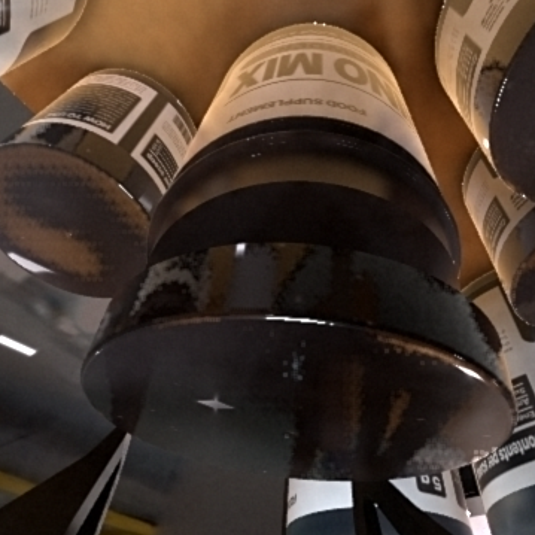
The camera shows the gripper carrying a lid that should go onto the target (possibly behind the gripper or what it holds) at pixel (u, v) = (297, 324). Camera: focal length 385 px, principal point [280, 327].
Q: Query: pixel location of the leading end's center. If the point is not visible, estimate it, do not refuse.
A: [294, 377]
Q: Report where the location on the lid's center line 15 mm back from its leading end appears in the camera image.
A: [290, 420]
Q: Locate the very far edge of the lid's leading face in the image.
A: [292, 436]
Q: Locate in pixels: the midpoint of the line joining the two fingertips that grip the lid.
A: [251, 450]
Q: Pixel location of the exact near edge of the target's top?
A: [304, 179]
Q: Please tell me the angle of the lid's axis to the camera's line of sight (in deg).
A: 63.5°
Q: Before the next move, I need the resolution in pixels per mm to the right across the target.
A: 2.7
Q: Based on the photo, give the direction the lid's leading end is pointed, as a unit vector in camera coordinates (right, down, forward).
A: [0.10, -0.83, 0.55]
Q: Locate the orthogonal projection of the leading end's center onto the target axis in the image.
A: [294, 377]
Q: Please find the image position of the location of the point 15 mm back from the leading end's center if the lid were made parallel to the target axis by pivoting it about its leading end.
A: [292, 417]
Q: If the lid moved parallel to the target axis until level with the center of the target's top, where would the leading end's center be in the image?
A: [297, 325]
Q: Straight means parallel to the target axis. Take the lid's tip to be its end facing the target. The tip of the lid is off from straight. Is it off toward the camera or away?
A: toward
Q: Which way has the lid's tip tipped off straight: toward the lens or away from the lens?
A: Toward the lens, by 7.7°.
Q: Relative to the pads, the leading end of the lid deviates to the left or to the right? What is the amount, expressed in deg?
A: right, 1.3°
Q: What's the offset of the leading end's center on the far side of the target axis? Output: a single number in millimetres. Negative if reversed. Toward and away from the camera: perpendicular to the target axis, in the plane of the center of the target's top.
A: 0.3
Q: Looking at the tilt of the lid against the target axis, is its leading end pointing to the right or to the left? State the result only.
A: right
